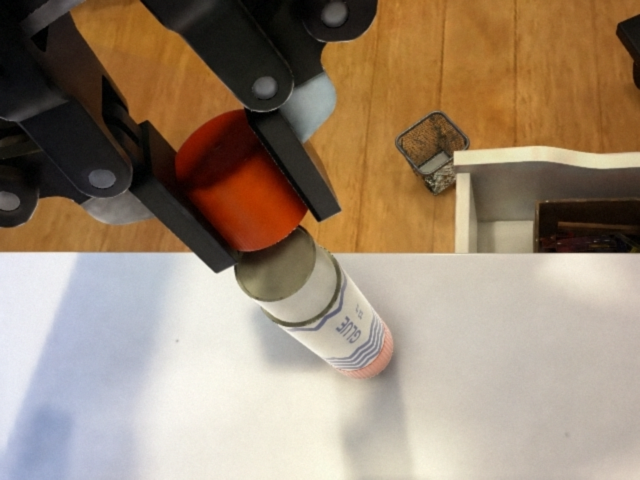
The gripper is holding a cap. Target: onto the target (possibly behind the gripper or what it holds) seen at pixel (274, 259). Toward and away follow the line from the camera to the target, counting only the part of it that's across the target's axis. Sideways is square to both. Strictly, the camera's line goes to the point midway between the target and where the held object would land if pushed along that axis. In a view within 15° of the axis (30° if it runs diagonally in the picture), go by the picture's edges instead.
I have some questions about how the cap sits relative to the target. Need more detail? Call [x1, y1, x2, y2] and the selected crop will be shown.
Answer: [150, 100, 430, 380]
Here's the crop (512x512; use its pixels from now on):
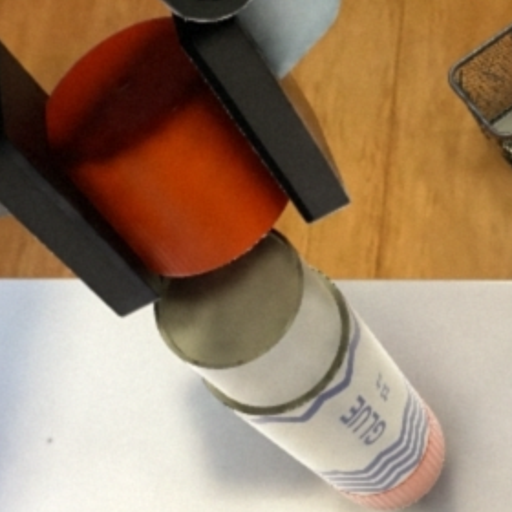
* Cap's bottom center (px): [212, 202]
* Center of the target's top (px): [227, 292]
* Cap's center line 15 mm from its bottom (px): [159, 132]
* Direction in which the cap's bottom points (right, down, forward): [0.43, 0.60, 0.68]
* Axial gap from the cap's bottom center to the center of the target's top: 0.007 m
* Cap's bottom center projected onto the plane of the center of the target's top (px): [229, 221]
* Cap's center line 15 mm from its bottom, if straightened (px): [170, 153]
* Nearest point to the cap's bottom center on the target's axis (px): [210, 274]

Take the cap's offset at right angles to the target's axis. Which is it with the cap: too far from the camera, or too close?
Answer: Too far from the camera, 9 mm.

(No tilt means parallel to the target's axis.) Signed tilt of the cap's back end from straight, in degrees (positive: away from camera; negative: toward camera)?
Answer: +17°

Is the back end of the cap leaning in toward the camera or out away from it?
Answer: away
